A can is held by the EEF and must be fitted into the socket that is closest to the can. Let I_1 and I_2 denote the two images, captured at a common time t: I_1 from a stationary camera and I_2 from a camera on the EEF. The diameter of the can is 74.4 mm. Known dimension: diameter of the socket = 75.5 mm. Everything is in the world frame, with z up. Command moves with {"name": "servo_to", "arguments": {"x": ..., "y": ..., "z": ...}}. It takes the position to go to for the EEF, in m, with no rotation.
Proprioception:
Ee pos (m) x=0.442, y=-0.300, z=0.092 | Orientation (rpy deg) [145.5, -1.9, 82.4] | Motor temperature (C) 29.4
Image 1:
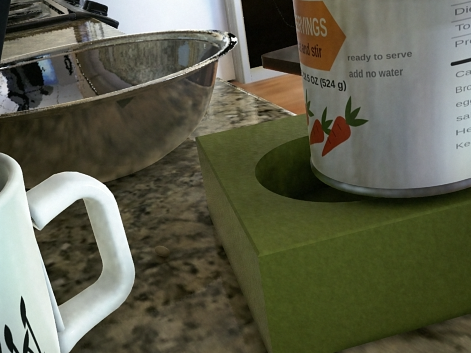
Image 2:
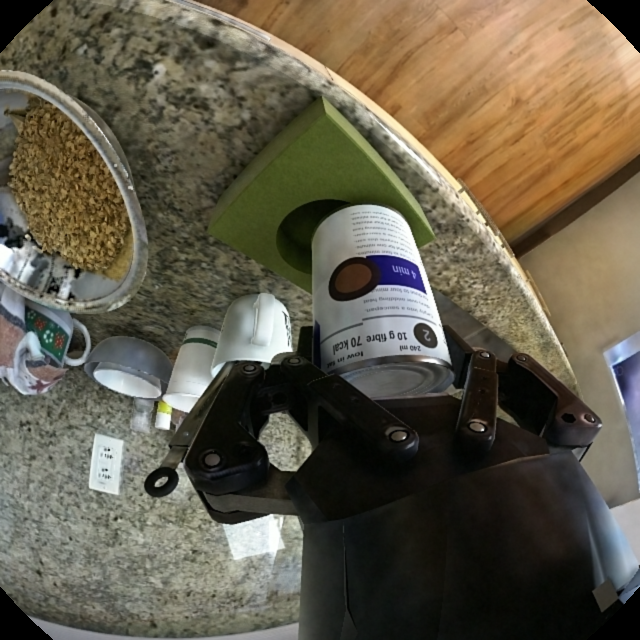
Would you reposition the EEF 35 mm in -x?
{"name": "servo_to", "arguments": {"x": 0.407, "y": -0.300, "z": 0.092}}
